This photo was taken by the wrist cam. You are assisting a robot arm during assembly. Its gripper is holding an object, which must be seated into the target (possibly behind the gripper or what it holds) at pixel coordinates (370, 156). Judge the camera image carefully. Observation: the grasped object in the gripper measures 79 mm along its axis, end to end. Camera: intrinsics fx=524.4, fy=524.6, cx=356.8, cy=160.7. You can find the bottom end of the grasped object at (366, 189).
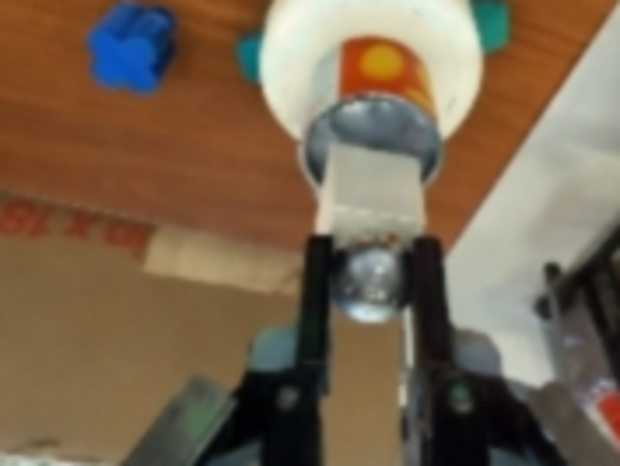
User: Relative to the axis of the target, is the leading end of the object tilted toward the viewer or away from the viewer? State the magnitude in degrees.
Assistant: Away, 21°
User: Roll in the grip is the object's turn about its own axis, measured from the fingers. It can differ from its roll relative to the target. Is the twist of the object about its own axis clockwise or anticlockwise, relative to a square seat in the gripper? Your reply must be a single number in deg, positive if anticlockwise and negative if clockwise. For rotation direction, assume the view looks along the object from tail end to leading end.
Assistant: -10
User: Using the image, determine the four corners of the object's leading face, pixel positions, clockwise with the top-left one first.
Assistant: (331, 141), (418, 156), (399, 234), (316, 220)
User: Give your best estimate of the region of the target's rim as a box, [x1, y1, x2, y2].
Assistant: [306, 102, 435, 202]
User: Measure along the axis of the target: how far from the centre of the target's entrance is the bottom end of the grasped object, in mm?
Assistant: 24.6 mm
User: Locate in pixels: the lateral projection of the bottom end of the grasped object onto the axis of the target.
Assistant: (371, 194)
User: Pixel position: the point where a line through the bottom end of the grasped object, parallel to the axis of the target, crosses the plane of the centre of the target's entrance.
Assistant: (365, 151)
